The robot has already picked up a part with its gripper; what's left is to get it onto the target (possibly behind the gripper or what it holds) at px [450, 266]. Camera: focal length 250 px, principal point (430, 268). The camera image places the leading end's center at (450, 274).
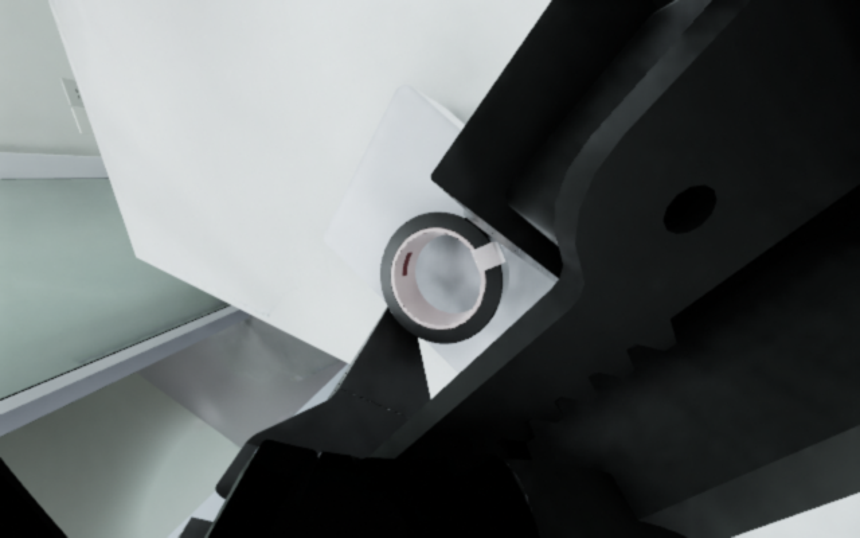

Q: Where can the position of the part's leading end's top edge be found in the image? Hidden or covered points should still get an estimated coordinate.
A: (457, 216)
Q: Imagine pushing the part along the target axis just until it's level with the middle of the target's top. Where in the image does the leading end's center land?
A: (459, 264)
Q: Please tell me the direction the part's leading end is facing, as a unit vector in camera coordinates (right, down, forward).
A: [0.41, -0.09, 0.91]
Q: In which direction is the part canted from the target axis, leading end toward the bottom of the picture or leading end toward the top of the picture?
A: Down
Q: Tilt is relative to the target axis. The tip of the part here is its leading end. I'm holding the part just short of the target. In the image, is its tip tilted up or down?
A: Down
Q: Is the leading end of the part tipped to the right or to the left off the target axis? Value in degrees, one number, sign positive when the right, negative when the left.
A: 2
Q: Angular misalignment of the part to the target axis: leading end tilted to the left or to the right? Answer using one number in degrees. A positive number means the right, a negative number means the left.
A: 2
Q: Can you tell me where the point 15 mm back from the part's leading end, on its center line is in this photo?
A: (438, 277)
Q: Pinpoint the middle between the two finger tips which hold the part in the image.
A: (433, 268)
